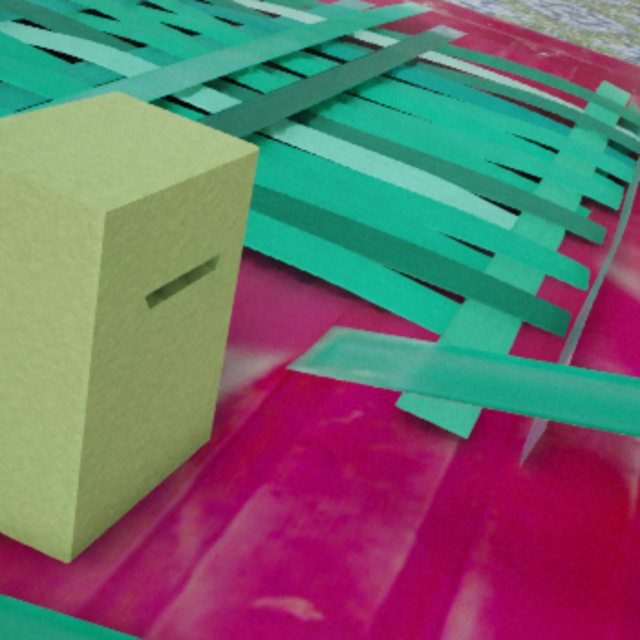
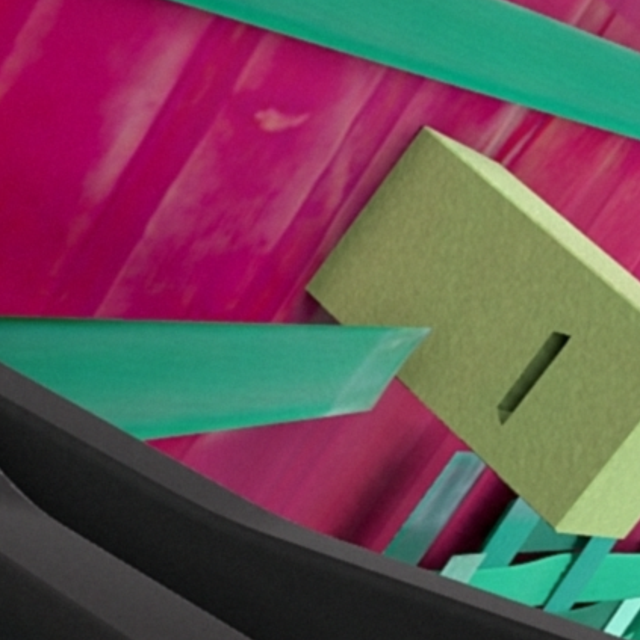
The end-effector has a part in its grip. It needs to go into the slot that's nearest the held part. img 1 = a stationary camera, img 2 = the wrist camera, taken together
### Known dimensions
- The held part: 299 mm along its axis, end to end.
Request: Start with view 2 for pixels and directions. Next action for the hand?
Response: Swing the part's tail end 5° up in the image and 14° farther from the camera, pivoting on its leading end. Move the part 3.9 mm up in the image and 11.5 mm closer to the camera. Then slide it straight in.
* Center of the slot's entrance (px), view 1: [184, 281]
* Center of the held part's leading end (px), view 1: [309, 346]
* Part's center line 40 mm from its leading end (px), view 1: [541, 390]
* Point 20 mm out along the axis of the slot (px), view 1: [301, 329]
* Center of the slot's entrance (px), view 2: [530, 375]
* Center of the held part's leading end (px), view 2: [401, 368]
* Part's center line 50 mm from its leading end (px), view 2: [274, 373]
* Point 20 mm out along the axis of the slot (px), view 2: [469, 358]
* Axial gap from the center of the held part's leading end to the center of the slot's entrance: 18.1 mm
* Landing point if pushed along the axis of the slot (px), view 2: [458, 382]
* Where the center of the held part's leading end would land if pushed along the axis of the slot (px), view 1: [212, 306]
